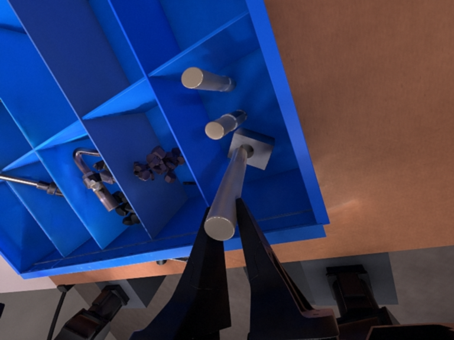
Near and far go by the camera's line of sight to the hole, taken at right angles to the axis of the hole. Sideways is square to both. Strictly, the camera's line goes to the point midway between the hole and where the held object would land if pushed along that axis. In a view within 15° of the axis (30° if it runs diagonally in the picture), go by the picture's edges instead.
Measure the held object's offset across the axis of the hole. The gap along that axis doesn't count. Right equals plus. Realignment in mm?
5.0 mm
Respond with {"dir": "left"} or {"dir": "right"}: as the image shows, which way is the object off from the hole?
{"dir": "left"}
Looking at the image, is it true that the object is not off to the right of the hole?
Yes
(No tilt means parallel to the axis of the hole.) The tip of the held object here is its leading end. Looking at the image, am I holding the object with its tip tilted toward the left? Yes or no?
Yes
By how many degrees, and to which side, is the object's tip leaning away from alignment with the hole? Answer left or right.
5 degrees, left
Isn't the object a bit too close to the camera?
No
